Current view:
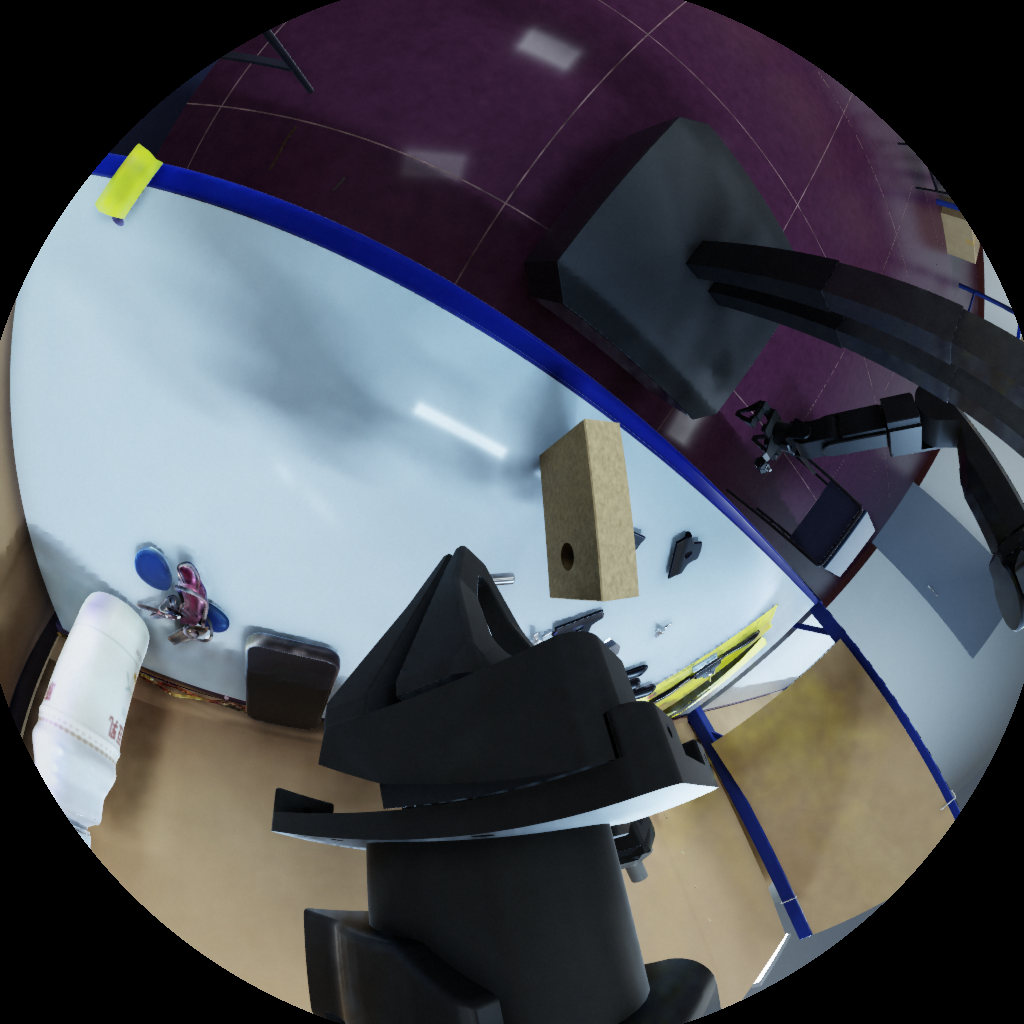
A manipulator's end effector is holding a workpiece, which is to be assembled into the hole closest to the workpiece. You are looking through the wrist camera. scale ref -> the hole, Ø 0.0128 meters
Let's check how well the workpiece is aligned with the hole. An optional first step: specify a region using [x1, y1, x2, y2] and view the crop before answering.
[470, 510, 610, 650]
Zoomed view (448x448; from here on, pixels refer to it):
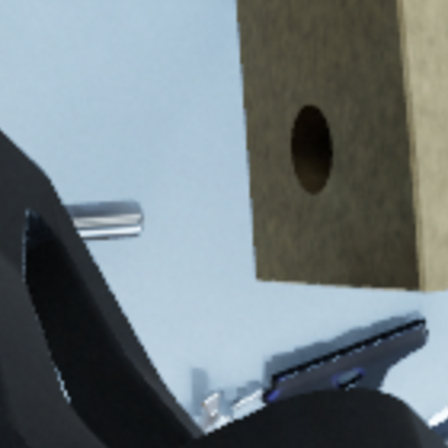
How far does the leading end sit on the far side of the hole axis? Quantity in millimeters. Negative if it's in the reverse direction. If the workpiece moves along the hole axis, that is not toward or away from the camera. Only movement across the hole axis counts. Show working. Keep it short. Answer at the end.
Leading end at (139, 218), hole at (311, 149)
Gap along the axis ≈ 28.2 mm
Pushed straight in, it lands at (334, 203)
Its miss has a component of 19.7 px toward the camera
Scale that way ≈ 3.3 px/mm
Offset = 19.7 / 3.3 = 6.0 mm
So: -6.0
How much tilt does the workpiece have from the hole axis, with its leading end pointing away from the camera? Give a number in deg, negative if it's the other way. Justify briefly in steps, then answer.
If it were straight, the workpiece would be seen about 71° from end-on
It's seen about 74° from end-on
Its rear end leans 74 - 71 = 3° away from the camera, so its leading end points toward the camera
So: -3
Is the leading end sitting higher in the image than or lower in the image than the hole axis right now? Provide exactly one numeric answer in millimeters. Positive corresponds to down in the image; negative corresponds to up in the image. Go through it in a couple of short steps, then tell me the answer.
Leading end at (139, 218), hole at (311, 149)
Gap along the axis ≈ 28.2 mm
Pushed straight in, it lands at (334, 203)
Its miss has a component of 55.5 px down in the image
Scale that way ≈ 7.14 px/mm
Offset = 55.5 / 7.14 = 7.8 mm
So: +7.8
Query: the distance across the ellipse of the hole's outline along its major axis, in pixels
90 px
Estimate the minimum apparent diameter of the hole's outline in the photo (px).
41 px
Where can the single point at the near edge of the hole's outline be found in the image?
(332, 147)
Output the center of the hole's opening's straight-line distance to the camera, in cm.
17.0 cm
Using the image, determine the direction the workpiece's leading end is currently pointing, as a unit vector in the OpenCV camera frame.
[0.96, -0.02, 0.27]
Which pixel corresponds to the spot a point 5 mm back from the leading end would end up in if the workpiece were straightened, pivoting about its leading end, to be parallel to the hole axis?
(102, 220)
